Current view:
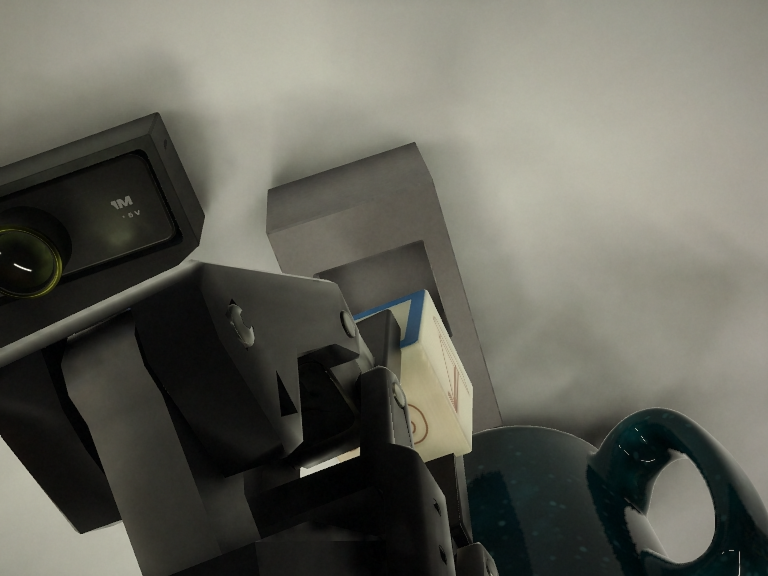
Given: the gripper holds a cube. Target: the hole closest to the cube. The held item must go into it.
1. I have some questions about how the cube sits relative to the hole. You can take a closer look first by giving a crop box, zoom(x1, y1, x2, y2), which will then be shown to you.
zoom(210, 170, 540, 500)
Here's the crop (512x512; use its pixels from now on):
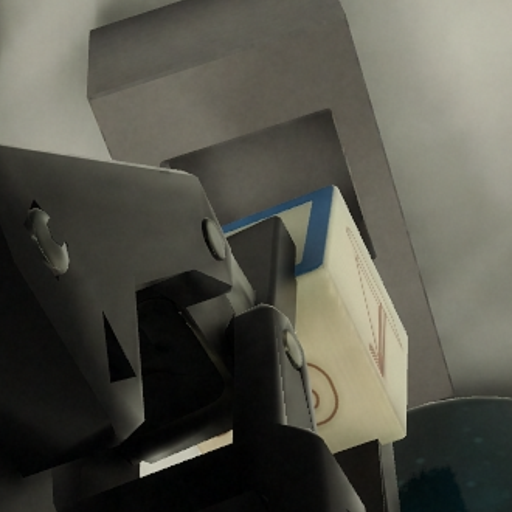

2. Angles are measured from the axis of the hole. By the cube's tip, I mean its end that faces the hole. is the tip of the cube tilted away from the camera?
yes

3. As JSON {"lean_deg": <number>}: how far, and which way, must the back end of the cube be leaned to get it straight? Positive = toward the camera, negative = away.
{"lean_deg": -5.9}

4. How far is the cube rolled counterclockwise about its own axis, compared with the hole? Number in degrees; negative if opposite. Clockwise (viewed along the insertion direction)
7.9

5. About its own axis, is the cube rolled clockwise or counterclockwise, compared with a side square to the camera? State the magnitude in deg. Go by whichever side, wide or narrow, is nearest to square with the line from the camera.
33.8 degrees counterclockwise

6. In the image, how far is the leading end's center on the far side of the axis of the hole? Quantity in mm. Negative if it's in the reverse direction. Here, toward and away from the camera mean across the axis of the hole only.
0.6

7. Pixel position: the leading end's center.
(290, 291)

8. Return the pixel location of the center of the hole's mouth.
(270, 211)

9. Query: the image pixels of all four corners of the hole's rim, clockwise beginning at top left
(157, 162), (331, 106), (377, 258), (214, 310)

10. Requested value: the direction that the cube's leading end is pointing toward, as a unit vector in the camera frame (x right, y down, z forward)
[0.10, -0.39, 0.92]

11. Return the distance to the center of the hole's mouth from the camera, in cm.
23.8 cm

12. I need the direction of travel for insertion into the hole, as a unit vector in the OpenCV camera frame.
[-0.11, -0.44, 0.89]

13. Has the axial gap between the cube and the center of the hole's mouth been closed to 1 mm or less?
No

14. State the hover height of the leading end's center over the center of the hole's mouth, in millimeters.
26.7

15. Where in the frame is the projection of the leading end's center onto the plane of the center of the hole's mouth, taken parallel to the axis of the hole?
(272, 214)
